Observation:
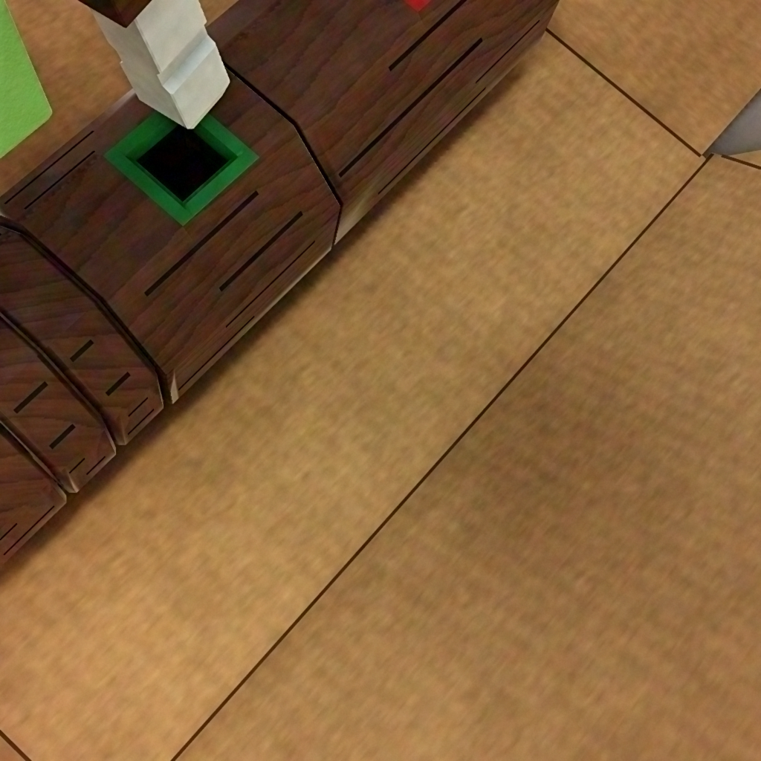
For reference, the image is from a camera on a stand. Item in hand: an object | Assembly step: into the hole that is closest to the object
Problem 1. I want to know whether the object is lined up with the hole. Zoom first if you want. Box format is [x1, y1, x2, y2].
[20, 0, 330, 310]
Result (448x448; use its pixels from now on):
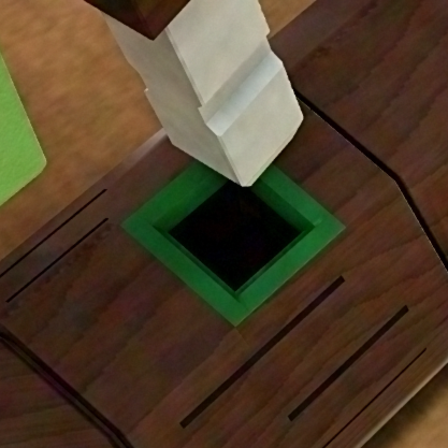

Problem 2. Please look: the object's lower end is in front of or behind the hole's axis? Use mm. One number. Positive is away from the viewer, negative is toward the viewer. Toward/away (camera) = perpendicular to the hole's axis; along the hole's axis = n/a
3
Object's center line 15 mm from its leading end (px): (209,69)
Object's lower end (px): (245,147)

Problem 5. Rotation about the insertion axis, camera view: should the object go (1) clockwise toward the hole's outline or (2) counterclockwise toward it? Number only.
1

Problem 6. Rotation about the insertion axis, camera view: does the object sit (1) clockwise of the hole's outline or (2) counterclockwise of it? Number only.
2
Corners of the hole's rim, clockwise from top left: (156,225), (232,161), (309,227), (234,293)
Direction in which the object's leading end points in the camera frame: [0.10, 0.34, 0.94]

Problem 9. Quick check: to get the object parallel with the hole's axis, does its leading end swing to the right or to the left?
Left

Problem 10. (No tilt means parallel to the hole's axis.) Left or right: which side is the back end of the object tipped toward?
Left
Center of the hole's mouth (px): (233,226)
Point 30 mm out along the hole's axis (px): (223,89)
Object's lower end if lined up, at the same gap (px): (229,170)

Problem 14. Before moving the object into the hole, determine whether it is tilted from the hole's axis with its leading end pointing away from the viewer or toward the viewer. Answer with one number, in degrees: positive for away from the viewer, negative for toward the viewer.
-4

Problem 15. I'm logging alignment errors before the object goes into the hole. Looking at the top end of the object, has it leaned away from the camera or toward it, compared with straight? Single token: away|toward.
away
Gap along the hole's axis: 13 mm
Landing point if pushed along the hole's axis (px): (248,204)
